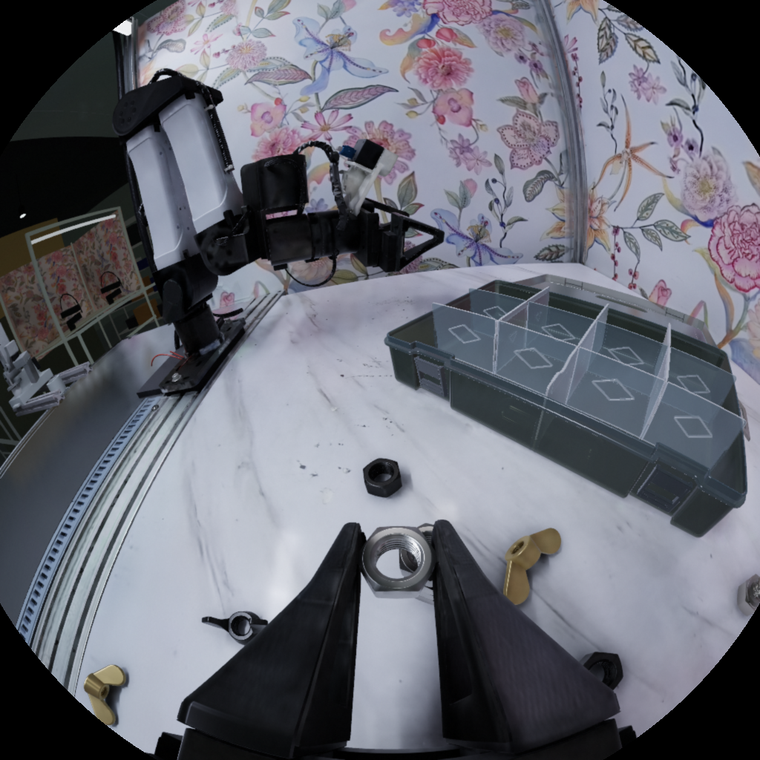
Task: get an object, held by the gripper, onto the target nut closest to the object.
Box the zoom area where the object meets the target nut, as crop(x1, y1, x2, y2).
crop(300, 480, 480, 660)
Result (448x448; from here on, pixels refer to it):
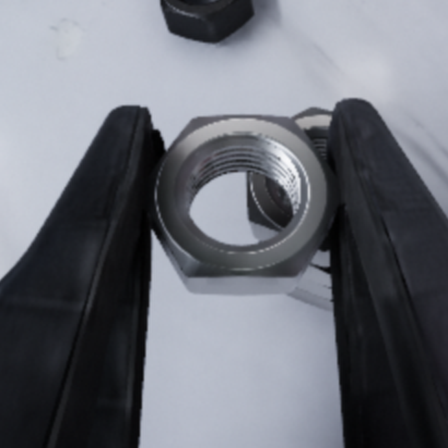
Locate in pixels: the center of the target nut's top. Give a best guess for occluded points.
(317, 171)
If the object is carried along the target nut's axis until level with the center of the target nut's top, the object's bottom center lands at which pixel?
(248, 242)
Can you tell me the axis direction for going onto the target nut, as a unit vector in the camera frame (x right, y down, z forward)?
[0.15, 0.82, 0.56]
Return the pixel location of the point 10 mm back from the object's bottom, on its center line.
(242, 196)
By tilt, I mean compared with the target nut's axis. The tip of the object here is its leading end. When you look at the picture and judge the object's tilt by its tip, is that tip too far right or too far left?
The tip is too far left.
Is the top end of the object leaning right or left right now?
Right
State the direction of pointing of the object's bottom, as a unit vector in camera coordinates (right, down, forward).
[0.03, 0.81, 0.59]
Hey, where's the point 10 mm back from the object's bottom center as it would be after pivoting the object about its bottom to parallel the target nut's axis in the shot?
(232, 194)
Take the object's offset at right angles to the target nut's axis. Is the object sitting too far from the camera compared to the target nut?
No
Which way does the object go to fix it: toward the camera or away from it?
Away from the camera, 10.0 mm.
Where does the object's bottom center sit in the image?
(241, 219)
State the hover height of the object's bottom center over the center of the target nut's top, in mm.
10.9 mm
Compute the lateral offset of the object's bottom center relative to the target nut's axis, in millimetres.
16.0 mm
